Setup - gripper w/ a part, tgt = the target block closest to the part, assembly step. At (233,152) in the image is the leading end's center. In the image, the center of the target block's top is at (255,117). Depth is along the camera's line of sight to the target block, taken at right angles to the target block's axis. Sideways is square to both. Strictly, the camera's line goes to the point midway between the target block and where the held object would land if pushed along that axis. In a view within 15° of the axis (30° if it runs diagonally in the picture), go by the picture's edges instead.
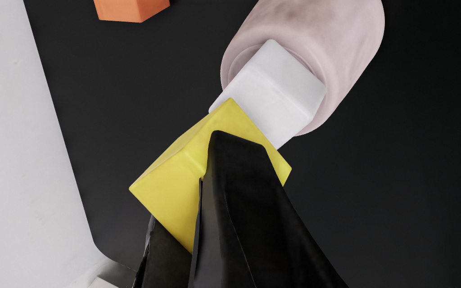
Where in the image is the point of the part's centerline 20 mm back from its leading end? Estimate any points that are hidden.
(209,183)
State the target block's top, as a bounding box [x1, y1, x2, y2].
[205, 63, 312, 162]
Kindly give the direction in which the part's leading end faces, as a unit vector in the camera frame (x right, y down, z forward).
[0.41, -0.53, 0.74]
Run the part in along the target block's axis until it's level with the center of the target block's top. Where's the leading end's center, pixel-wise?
(247,131)
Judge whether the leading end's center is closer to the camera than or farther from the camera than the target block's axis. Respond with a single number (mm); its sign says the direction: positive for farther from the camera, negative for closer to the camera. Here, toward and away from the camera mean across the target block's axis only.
9
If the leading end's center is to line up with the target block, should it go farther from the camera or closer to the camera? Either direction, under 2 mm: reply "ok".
closer
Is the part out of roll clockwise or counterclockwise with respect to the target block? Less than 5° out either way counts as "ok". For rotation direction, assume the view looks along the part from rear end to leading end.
clockwise
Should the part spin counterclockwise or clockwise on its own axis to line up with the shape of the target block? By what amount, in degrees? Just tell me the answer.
9° counterclockwise
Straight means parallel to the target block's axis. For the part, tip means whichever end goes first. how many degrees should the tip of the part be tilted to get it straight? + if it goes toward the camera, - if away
+2°
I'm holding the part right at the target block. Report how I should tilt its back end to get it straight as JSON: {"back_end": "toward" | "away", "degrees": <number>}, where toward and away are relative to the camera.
{"back_end": "away", "degrees": 2}
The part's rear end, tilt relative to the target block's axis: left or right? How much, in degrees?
1° left
